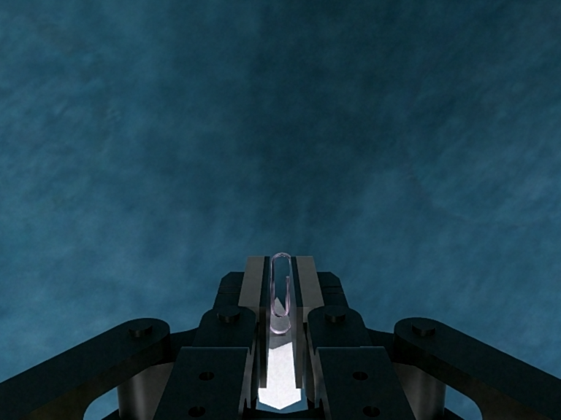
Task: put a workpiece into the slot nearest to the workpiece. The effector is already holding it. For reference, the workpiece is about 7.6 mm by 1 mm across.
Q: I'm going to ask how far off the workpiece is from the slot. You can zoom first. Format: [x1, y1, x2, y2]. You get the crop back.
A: [190, 220, 340, 370]
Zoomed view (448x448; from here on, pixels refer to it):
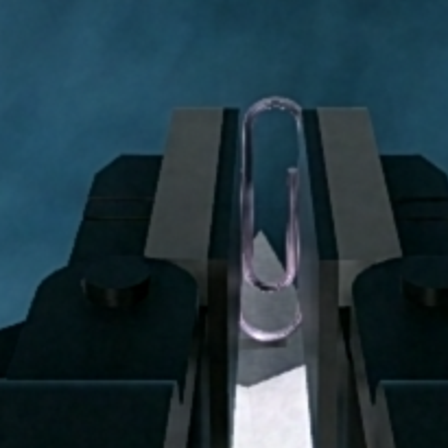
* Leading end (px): [270, 340]
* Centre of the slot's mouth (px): [251, 343]
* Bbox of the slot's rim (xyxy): [212, 336, 290, 351]
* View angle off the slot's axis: 55°
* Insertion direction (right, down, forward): [0.09, 0.93, 0.36]
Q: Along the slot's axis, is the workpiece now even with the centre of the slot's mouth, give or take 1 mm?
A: No
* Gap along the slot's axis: 3.6 mm
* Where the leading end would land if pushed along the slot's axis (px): [273, 368]
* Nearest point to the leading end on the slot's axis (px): [248, 316]
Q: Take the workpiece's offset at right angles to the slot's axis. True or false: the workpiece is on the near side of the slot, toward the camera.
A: True
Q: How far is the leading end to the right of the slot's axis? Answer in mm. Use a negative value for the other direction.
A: +2.1
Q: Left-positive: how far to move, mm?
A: 2.1 mm
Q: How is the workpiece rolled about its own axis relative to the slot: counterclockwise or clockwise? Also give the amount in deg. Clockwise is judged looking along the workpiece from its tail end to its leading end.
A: 3° counterclockwise
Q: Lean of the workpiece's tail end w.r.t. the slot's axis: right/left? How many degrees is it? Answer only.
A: 5° right
